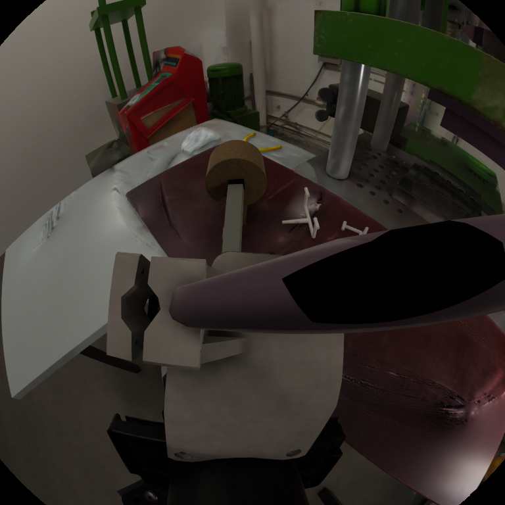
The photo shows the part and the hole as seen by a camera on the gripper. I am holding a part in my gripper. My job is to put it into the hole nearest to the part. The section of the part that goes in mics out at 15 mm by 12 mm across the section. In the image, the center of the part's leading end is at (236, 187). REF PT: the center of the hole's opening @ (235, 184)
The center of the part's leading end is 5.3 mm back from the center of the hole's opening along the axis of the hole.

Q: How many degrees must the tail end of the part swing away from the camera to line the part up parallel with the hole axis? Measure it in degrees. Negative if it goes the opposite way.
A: -14
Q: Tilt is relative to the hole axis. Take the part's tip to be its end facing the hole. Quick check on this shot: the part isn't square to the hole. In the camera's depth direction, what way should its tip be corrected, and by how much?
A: Away from the camera, 14°
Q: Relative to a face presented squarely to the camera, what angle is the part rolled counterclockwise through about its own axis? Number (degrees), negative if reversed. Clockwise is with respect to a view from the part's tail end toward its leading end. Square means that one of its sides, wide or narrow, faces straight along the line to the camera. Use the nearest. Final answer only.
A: 10
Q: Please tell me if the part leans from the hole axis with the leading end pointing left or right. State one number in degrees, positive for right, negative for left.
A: 3
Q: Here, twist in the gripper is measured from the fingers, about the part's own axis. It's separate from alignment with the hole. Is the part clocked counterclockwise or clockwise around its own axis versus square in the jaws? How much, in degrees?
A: 13 degrees counterclockwise
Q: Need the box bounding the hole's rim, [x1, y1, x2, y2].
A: [226, 178, 244, 190]
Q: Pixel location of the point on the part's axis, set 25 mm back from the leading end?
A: (234, 208)
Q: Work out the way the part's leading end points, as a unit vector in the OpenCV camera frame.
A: [0.02, -0.93, 0.38]
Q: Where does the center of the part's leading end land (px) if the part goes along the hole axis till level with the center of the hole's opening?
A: (236, 184)
